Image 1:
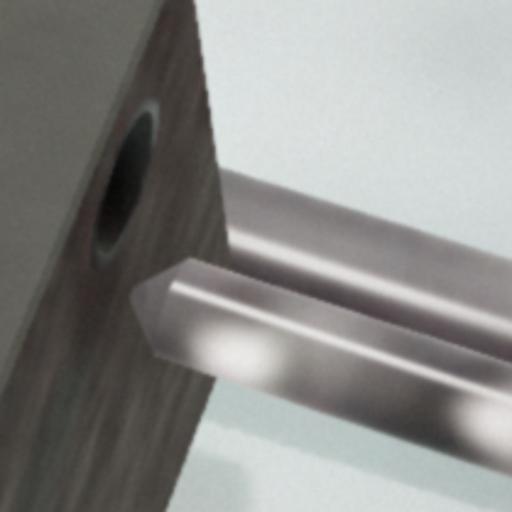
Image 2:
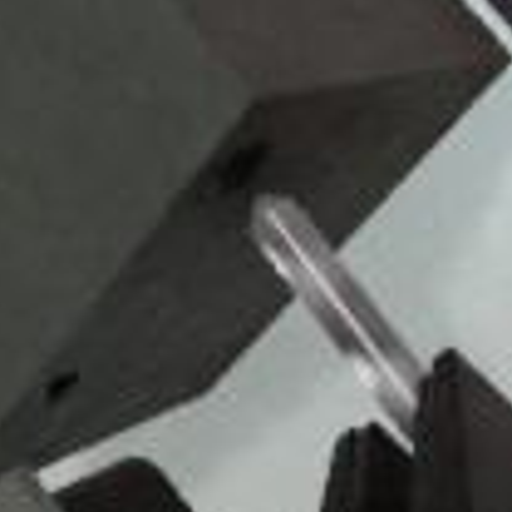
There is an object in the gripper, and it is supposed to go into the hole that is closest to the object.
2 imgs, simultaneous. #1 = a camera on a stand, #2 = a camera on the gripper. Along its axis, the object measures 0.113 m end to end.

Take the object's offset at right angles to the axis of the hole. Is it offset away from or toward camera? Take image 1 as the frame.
Away

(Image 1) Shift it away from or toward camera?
Toward

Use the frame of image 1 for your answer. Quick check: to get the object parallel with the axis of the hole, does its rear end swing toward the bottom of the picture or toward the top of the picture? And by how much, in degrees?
up, 1°

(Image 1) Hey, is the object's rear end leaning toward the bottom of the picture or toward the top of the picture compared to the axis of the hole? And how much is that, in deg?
down, 1°
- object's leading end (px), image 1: (131, 293)
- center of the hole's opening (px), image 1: (125, 183)
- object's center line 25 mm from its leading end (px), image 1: (438, 396)
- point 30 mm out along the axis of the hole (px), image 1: (506, 301)
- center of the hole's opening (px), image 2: (237, 170)
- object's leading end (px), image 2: (257, 197)
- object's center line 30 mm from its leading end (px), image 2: (380, 358)
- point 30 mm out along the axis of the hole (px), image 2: (370, 336)
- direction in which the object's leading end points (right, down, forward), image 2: [-0.60, -0.78, 0.16]
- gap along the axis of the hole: 1.9 mm
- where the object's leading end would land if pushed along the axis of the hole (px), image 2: (249, 187)
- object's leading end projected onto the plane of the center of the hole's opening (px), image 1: (108, 286)
